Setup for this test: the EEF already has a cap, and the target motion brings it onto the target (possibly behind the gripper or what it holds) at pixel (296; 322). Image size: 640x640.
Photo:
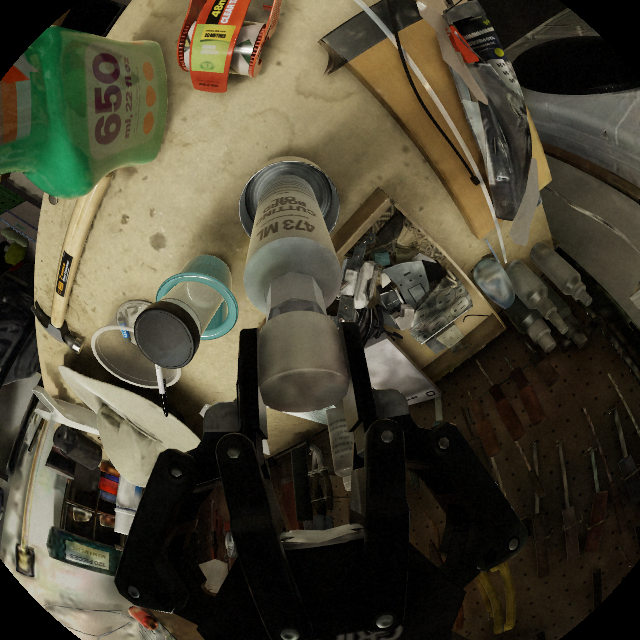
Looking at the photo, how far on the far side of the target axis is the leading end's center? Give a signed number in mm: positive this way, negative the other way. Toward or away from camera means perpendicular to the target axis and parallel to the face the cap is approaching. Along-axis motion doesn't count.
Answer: -1.6
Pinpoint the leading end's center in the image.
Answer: [298, 338]
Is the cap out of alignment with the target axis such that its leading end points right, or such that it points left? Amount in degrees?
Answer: 0°
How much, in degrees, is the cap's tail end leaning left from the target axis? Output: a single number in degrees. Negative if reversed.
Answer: 0
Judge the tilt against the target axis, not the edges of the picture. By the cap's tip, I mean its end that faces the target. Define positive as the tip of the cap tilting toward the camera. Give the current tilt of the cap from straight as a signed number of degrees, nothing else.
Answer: 5
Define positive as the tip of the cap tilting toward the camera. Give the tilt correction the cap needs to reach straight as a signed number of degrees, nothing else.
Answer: -5
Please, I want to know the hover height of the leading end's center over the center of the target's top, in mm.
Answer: 11.2 mm
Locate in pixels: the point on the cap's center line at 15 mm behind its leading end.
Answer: [301, 369]
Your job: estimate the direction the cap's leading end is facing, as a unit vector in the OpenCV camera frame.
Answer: [-0.13, -0.74, 0.67]
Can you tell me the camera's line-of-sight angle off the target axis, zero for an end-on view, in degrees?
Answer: 43°
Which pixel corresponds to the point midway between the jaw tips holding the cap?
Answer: [298, 335]
